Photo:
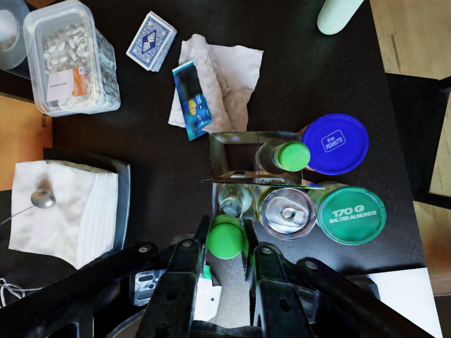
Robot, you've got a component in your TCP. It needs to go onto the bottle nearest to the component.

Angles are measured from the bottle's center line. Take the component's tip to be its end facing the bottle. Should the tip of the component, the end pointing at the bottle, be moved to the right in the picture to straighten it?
Yes
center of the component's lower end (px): [225, 230]
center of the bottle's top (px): [228, 216]
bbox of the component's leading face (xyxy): [209, 213, 241, 246]
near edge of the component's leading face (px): [230, 214]
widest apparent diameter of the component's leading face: 32 px
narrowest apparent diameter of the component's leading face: 32 px
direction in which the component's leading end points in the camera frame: [0.00, 0.00, 1.00]
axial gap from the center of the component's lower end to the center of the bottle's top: 21 mm
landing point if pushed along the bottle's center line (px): [229, 219]
